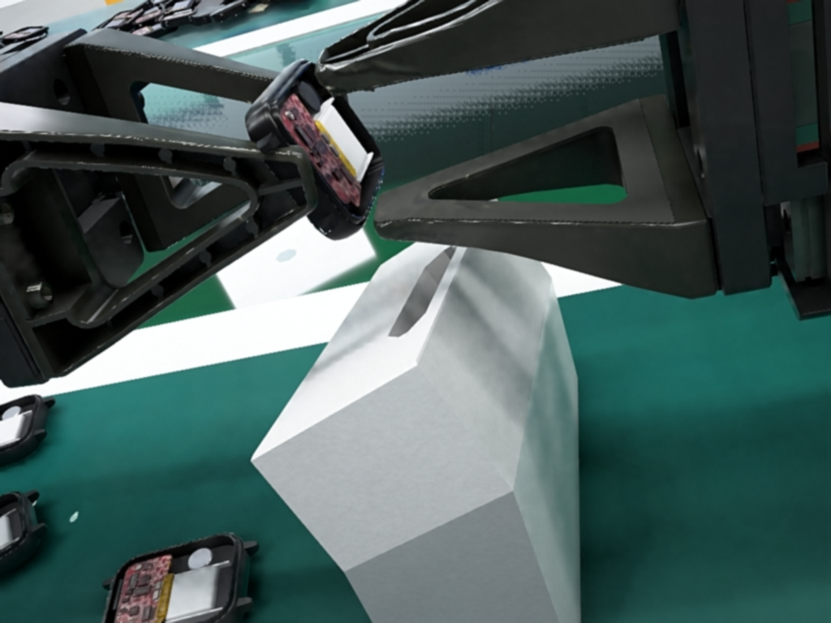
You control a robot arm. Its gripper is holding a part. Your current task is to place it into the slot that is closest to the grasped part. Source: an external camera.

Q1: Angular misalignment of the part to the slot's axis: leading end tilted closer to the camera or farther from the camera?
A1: farther
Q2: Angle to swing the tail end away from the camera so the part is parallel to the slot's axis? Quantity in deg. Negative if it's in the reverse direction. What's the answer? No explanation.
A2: +9
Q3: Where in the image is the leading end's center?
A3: (364, 207)
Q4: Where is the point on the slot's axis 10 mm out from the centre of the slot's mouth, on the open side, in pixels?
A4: (402, 256)
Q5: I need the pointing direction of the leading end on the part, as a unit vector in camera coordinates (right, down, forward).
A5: [0.56, 0.74, 0.37]
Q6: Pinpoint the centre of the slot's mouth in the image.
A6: (425, 288)
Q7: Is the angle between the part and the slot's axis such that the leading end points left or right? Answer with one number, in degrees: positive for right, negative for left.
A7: 0
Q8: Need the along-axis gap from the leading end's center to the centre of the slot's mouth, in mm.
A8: 25.4
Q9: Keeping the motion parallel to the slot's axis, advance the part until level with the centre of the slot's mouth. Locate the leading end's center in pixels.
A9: (423, 286)
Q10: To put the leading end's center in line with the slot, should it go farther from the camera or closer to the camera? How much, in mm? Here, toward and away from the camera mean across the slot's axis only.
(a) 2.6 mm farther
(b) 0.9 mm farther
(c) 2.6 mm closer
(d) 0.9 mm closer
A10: c
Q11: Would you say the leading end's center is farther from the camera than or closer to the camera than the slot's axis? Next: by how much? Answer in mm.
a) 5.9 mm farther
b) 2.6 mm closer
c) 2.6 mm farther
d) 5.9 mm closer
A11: c
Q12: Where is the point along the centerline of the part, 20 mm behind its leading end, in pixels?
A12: (317, 143)
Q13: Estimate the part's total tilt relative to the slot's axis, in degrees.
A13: 9
